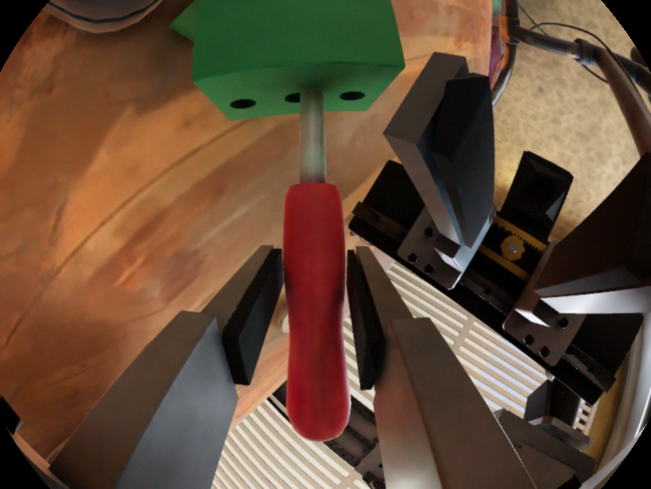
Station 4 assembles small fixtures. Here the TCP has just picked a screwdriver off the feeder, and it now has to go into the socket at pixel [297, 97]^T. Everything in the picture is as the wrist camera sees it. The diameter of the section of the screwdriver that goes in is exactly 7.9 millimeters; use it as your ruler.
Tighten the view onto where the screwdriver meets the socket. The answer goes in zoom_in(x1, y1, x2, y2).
zoom_in(240, 40, 390, 190)
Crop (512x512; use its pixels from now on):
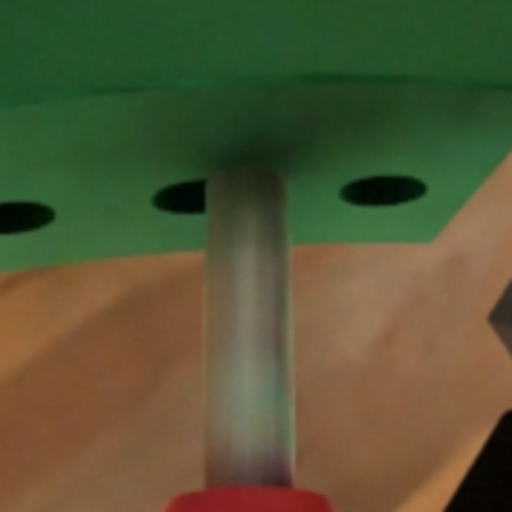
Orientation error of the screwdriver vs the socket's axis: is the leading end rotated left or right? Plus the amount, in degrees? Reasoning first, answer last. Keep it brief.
Leading end at (247, 185)
20 mm back along its center line: (248, 379)
If it were straight, that would be at (263, 388)
The difference has a component of 15.5 px left
At about 11.38 px/mm, that's 15.5 / 11.38 = 1.4 mm
Its rear end leans asin(1.4 / 20) = 4° that way, so its leading end points right
=> 4 degrees right
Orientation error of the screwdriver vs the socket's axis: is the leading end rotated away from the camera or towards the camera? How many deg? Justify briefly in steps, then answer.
If it were straight, the screwdriver would be seen about 68° from end-on
It's seen about 58° from end-on
Its rear end leans 68 - 58 = 10° towards the camera, so its leading end points away from the camera
=> 10 degrees away
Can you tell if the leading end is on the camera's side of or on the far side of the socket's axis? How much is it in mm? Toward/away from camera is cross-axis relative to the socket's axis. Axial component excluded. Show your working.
Leading end at (247, 185), socket at (197, 197)
Gap along the axis ≈ 1.9 mm
Pushed straight in, it lands at (246, 167)
Its miss has a component of 26.4 px towards the camera
Scale that way ≈ 3.73 px/mm
Offset = 26.4 / 3.73 = 7.1 mm
=> 7.1 mm to the camera's side
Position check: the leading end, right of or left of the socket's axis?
right
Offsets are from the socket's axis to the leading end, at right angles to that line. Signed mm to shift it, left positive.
4.9 mm
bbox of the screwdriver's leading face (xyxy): [205, 163, 289, 205]
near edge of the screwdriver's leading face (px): (247, 163)
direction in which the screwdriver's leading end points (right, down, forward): [-0.02, -1.00, -0.03]
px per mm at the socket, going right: 9.9
